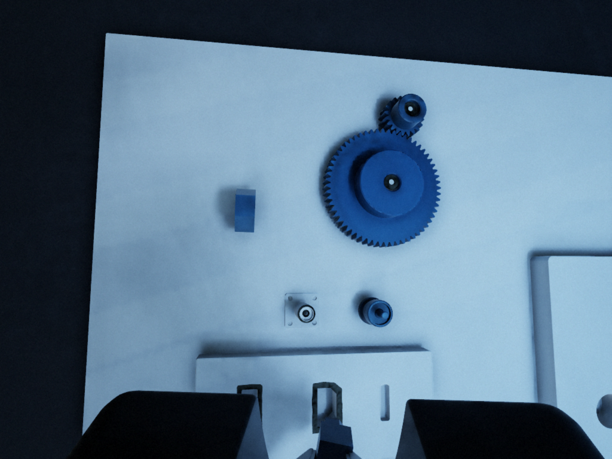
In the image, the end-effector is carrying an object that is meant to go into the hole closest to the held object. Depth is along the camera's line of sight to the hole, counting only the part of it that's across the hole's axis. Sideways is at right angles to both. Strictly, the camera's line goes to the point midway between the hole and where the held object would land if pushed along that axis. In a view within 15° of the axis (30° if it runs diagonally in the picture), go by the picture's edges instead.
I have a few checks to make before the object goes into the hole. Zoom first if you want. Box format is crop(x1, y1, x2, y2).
crop(280, 349, 390, 459)
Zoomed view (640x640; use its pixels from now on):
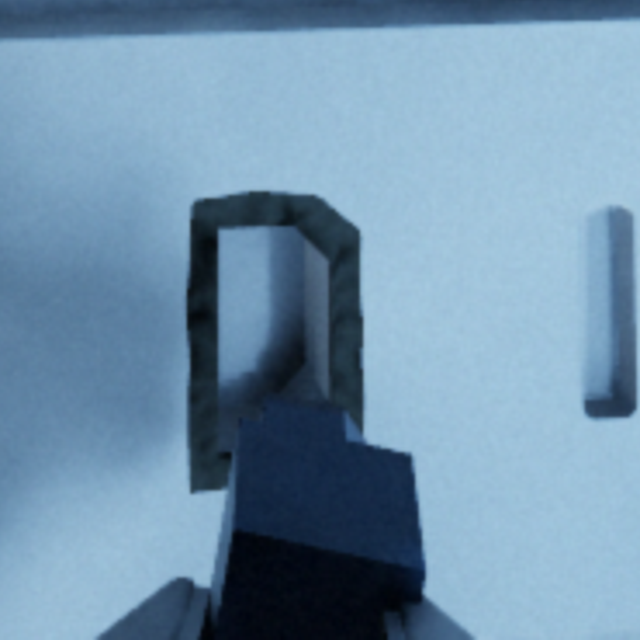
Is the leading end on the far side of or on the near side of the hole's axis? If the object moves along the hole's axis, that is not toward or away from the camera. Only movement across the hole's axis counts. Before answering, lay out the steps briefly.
Leading end at x=299, y=519, hole at x=276, y=340
Gap along the axis ≈ 22.3 mm
Pushed straight in, it lands at x=241, y=400
Its miss has a component of 32.2 px to the far side
Scale that way ≈ 12.23 px/mm
Offset = 32.2 / 12.23 = 2.6 mm
=> far side
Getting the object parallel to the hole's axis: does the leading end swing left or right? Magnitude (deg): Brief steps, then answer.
Leading end at x=299, y=519
10 mm back along its center line: x=299, y=588
If it were straight, that would be at x=330, y=583
The difference has a component of 30.2 px left
At about 15.05 px/mm, that's 30.2 / 15.05 = 2.0 mm
Its tail end leans asin(2.0 / 10) = 12° that way, so its leading end points right
=> left, 12°
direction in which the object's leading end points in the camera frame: [0.07, 0.07, 1.00]
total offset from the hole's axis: 5.5 mm
